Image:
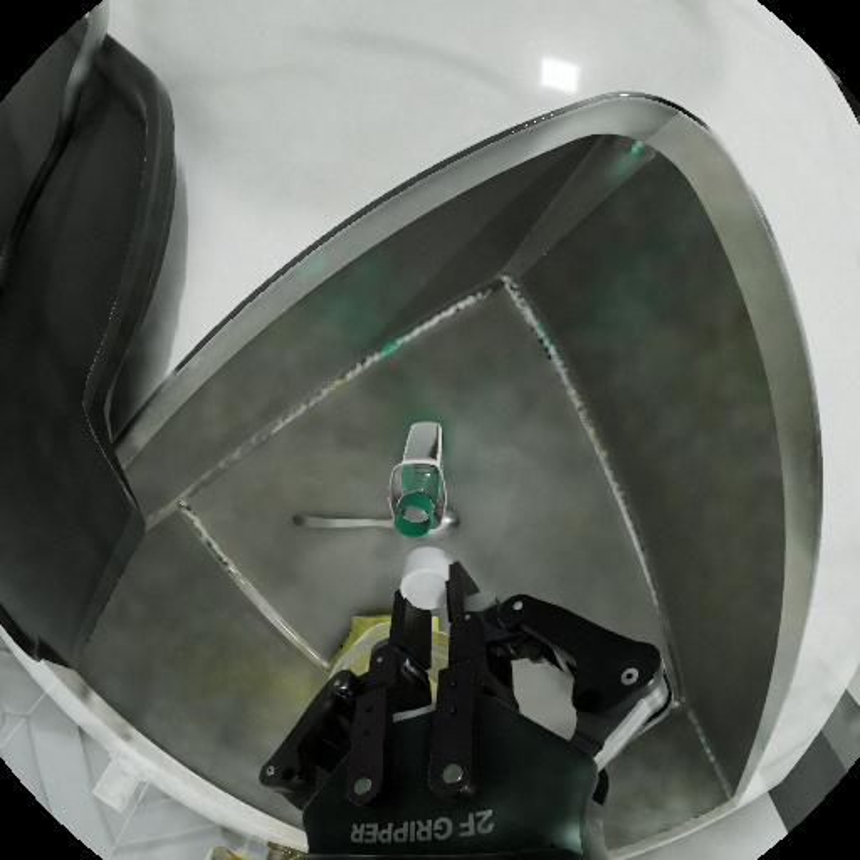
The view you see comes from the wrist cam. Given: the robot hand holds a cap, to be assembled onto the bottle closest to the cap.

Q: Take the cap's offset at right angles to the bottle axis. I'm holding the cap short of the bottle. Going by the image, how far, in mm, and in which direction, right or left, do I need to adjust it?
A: 11.0 mm, left
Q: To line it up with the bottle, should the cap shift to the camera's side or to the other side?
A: the camera's side
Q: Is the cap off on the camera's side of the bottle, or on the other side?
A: the other side
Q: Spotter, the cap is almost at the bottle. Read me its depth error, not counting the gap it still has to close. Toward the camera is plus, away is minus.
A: -6.8 mm
